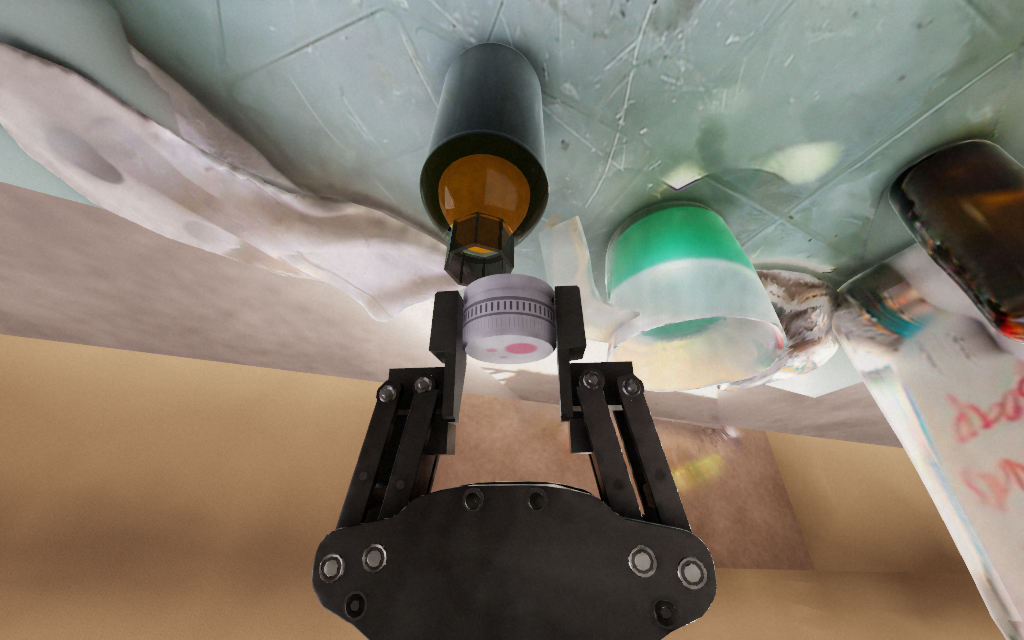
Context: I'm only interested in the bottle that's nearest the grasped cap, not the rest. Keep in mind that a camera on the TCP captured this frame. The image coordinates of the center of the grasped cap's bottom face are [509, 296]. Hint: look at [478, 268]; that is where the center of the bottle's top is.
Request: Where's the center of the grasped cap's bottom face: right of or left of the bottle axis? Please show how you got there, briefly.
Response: Leading end at [509, 296], bottle at [478, 268]
Gap along the axis ≈ 11.8 mm
Pushed straight on, it lands at [509, 268]
Its miss has a component of 30.7 px right
Scale that way ≈ 2.96 px/mm
Offset = 30.7 / 2.96 = 10.4 mm
Answer: Right
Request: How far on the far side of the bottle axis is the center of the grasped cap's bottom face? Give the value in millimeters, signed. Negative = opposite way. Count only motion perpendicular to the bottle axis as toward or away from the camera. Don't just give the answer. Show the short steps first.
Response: Leading end at [509, 296], bottle at [478, 268]
Gap along the axis ≈ 11.8 mm
Pushed straight on, it lands at [509, 268]
Its miss has a component of 1.7 px closer to the camera
Scale that way ≈ 1.96 px/mm
Offset = 1.7 / 1.96 = 0.9 mm
Answer: -0.9
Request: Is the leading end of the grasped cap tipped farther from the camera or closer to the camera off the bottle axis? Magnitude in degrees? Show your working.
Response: If it were straight, the grasped cap would be seen about 53° from end-on
It's seen about 63° from end-on
Its tail end leans 63 - 53 = 10° farther from the camera, so its leading end points closer to the camera
Answer: Closer, 10°
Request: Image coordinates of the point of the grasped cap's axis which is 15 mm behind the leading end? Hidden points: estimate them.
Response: [509, 340]
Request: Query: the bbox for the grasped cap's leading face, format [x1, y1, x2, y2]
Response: [463, 273, 554, 315]
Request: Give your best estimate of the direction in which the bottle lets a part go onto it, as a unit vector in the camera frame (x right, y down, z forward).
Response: [0.01, -0.83, 0.55]
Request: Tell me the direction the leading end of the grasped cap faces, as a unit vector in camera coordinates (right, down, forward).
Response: [0.00, -0.91, 0.40]
